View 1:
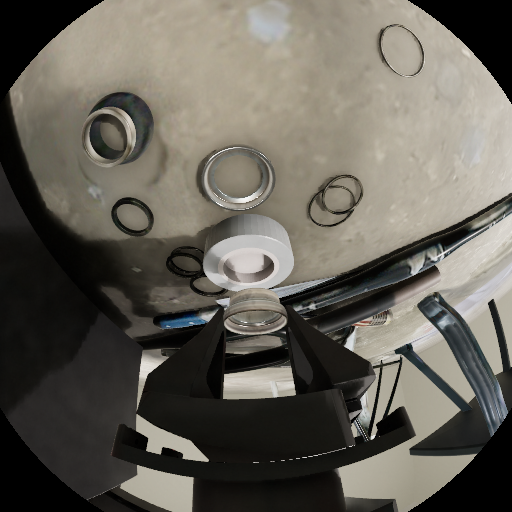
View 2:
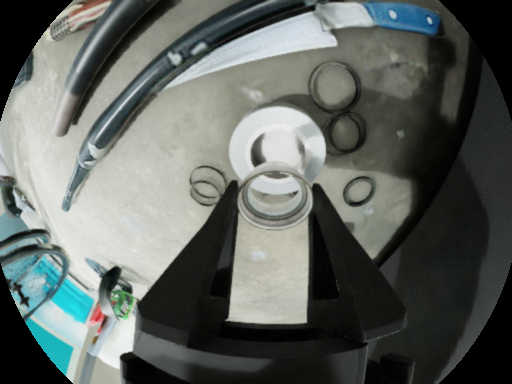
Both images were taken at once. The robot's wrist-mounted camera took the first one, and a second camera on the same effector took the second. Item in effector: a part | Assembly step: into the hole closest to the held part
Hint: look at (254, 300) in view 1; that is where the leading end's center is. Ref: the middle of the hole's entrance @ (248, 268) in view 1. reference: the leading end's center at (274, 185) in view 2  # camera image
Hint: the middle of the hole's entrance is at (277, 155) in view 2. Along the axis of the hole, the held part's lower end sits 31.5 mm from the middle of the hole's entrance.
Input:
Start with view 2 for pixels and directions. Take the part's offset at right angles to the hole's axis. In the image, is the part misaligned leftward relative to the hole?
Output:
Yes

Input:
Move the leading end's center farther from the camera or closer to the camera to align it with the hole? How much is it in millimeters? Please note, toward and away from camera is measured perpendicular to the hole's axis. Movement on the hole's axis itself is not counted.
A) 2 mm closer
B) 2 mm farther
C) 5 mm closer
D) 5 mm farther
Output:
C

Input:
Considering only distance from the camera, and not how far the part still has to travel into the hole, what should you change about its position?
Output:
Move it closer to the camera

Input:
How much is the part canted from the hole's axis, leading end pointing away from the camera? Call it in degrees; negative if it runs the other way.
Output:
-1
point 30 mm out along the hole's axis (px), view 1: (250, 302)
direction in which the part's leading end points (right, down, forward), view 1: [-0.05, -0.75, 0.66]
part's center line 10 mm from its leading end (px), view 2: (274, 196)
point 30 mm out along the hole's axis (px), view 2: (279, 177)
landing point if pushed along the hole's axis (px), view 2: (274, 161)
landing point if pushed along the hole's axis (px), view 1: (251, 264)

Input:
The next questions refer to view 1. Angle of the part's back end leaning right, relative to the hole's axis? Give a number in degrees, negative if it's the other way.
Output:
-1
